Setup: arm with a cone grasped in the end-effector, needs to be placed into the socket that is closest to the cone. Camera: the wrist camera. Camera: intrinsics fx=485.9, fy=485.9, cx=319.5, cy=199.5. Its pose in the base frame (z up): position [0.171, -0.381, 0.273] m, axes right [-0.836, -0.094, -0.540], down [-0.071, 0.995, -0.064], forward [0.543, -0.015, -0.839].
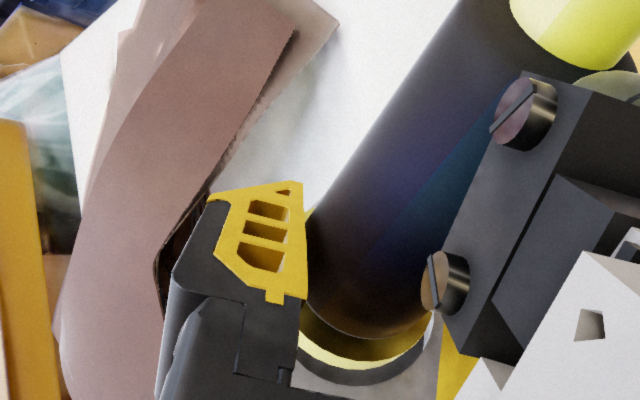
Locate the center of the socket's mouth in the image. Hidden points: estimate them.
[354, 304]
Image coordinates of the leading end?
[348, 285]
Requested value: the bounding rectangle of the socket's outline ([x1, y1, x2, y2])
[277, 235, 434, 386]
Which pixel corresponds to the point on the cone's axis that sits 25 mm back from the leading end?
[374, 254]
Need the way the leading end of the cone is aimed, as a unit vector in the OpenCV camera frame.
[-0.29, 0.54, 0.79]
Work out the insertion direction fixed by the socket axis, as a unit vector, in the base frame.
[0.37, 0.52, -0.77]
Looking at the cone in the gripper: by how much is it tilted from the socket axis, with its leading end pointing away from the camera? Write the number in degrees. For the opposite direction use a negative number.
-2
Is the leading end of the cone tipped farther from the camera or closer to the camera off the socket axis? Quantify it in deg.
2 deg closer
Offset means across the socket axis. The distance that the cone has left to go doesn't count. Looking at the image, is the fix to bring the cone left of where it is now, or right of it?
The fix is to bring it right.
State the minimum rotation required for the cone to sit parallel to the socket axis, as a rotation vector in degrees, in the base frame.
[-8, 17, 7]
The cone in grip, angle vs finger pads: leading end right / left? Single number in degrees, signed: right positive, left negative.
-1
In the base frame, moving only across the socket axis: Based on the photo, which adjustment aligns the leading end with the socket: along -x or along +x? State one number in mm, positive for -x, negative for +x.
+2.5
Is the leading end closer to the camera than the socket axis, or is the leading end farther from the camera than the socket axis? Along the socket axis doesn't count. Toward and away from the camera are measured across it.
farther
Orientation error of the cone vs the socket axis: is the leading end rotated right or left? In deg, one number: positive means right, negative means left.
-20
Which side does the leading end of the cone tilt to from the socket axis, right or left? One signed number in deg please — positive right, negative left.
-20
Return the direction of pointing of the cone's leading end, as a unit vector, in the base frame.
[0.63, 0.55, -0.55]
